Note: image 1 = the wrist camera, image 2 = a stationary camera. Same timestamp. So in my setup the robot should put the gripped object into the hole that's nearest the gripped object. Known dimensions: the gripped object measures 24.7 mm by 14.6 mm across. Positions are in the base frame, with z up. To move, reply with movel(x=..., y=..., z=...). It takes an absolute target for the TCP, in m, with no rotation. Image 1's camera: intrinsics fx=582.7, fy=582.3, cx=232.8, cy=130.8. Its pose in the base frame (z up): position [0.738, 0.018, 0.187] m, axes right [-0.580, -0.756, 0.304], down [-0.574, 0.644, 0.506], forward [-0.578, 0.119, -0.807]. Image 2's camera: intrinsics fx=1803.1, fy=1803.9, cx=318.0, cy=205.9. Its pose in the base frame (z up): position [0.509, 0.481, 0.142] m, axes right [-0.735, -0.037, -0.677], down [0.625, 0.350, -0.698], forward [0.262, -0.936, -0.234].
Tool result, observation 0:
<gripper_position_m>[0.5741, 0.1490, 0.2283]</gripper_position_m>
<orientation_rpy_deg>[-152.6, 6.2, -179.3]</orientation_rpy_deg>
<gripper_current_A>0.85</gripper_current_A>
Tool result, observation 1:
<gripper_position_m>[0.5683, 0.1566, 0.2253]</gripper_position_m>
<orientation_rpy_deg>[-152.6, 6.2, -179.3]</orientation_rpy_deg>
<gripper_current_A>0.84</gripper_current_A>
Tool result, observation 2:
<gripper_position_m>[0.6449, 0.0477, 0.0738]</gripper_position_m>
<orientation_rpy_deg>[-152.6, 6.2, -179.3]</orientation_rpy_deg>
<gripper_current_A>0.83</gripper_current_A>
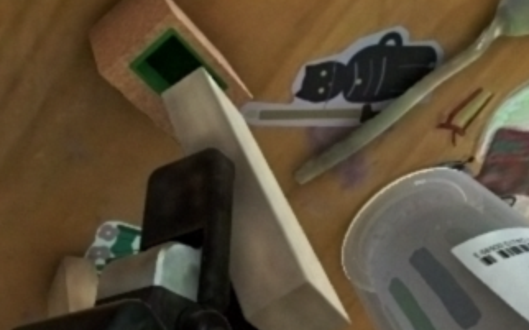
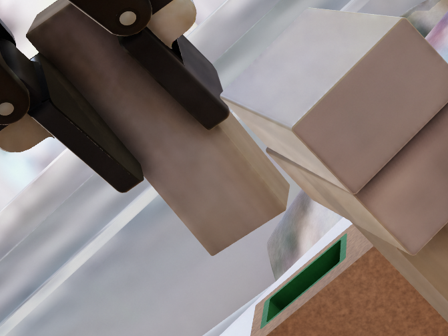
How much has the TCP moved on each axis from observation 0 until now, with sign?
[0.0708, -0.1013, -0.1545]

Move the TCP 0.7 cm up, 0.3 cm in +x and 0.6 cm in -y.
movel(x=0.6479, y=0.0417, z=0.0808)

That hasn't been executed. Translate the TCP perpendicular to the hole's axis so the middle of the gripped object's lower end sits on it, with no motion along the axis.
movel(x=0.6456, y=0.0495, z=0.0738)
